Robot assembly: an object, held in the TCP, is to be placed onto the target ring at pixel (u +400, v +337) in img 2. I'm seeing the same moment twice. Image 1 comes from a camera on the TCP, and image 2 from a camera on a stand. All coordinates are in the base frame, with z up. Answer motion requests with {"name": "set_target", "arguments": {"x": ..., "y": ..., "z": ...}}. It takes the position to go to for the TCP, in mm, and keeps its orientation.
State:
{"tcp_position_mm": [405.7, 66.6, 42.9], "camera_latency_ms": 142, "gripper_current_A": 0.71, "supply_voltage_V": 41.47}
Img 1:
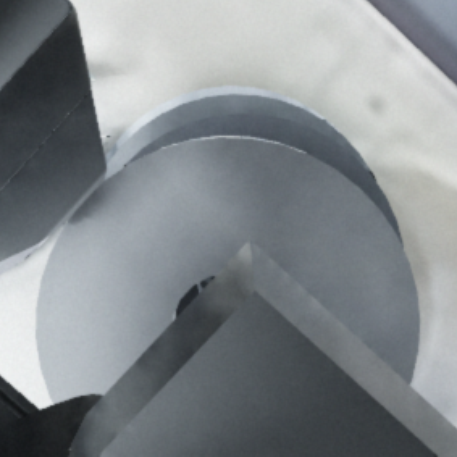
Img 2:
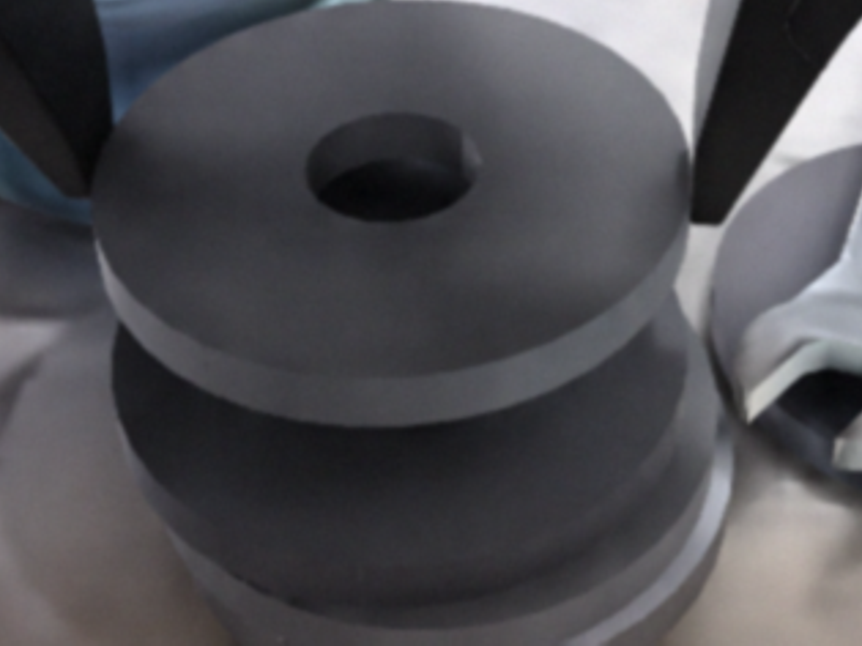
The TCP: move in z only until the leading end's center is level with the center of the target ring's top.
{"name": "set_target", "arguments": {"x": 405.7, "y": 66.6, "z": 26.6}}

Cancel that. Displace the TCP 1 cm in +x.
{"name": "set_target", "arguments": {"x": 415.7, "y": 66.6, "z": 42.9}}

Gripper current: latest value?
0.71 A
